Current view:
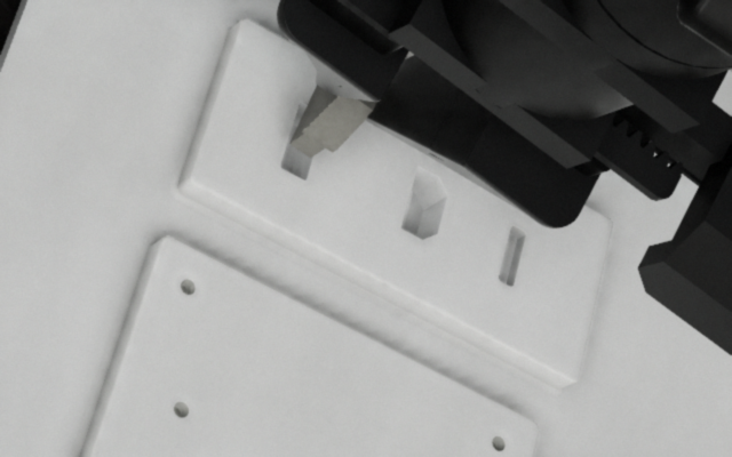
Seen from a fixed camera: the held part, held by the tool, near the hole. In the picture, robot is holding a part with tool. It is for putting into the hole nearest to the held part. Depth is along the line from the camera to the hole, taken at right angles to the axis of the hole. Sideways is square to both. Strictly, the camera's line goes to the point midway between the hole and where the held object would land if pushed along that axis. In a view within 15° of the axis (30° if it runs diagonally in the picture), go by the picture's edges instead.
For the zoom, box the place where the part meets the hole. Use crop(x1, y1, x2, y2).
crop(210, 20, 400, 210)
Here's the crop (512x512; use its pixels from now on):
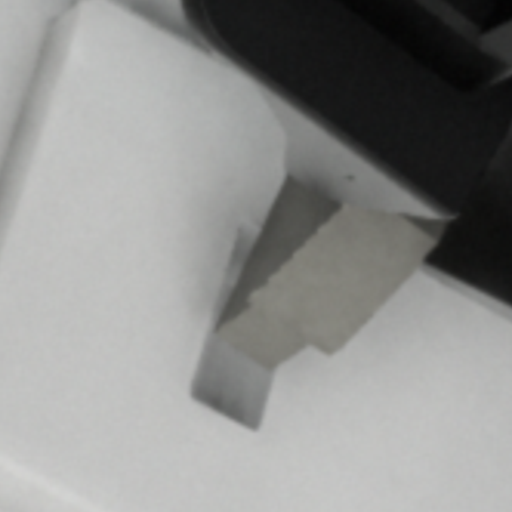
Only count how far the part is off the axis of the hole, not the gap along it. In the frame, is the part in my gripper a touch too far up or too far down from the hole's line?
up
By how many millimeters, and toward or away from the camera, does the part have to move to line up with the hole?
3 mm toward the camera.
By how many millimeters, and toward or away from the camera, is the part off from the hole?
3 mm away from the camera.
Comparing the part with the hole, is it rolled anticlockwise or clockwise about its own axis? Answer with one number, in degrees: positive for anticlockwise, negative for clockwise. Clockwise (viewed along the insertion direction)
-7
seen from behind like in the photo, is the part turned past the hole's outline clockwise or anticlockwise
clockwise
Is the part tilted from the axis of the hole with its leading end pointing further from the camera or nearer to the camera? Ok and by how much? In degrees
1° further
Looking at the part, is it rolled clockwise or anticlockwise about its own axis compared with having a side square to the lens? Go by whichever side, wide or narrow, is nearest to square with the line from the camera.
Anticlockwise
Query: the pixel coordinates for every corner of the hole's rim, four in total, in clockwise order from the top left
[242, 219], [311, 256], [258, 432], [188, 395]
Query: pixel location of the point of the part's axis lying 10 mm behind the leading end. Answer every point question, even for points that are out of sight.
[331, 236]
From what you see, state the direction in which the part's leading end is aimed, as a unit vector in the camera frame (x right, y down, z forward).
[-0.51, 0.31, 0.81]
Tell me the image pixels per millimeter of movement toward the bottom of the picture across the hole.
10.9
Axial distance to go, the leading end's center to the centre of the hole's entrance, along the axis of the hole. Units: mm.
4 mm
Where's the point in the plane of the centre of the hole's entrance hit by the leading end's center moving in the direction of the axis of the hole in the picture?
[253, 291]
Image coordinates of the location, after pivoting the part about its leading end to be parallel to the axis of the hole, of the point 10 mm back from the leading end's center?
[332, 235]
